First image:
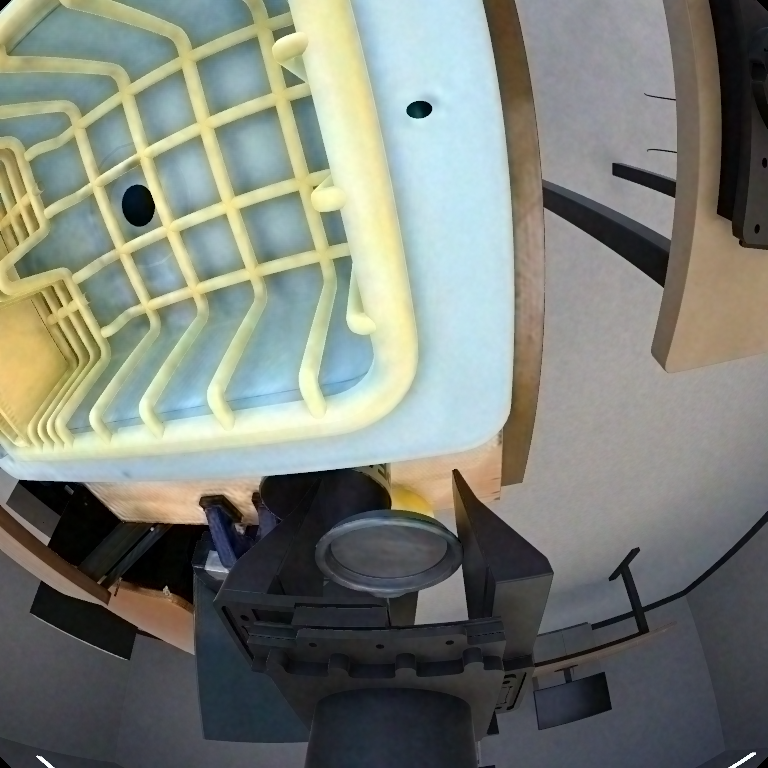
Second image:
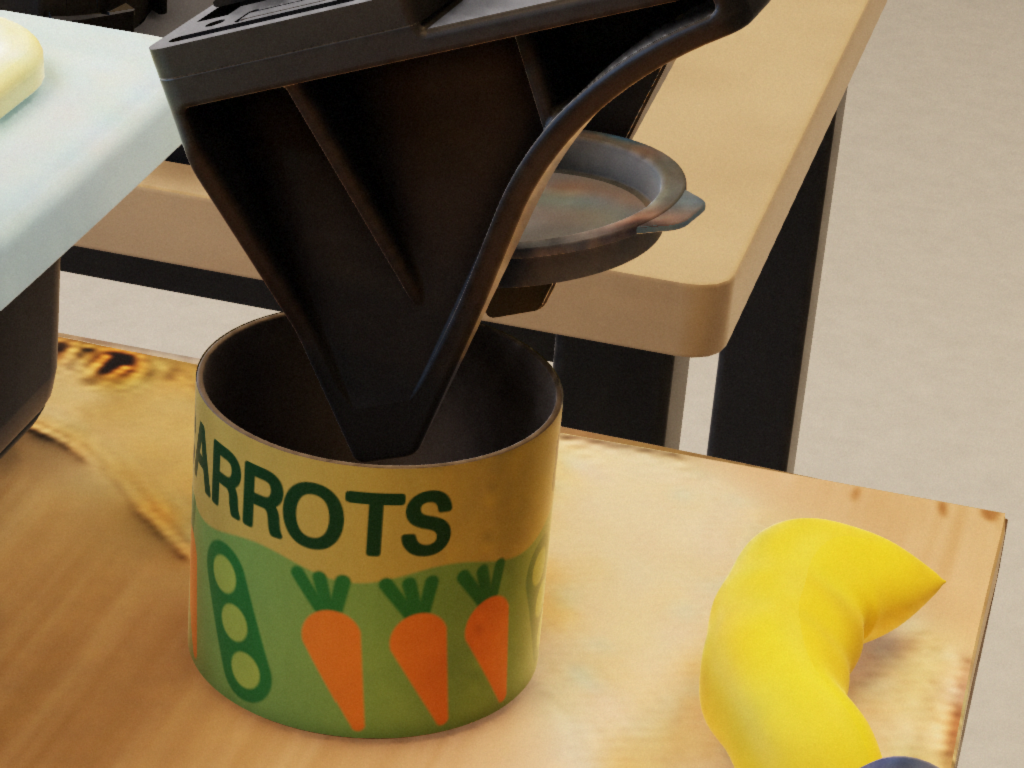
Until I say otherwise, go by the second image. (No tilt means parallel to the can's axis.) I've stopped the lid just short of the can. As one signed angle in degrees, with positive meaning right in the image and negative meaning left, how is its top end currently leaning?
-7°

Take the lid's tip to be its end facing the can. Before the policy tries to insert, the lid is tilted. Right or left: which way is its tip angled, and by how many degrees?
Right, 7 degrees

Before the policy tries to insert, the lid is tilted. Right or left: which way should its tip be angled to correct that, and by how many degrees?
Left, 7 degrees

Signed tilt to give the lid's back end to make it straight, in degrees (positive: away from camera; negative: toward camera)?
-3°

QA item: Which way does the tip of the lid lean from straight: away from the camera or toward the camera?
The tip leans 3° toward the camera.

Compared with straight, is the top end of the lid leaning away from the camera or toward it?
Away

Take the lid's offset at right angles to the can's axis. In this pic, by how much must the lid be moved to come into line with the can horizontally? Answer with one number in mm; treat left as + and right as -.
+20 mm

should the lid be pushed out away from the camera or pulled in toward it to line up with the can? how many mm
pulled in toward the camera, 25 mm
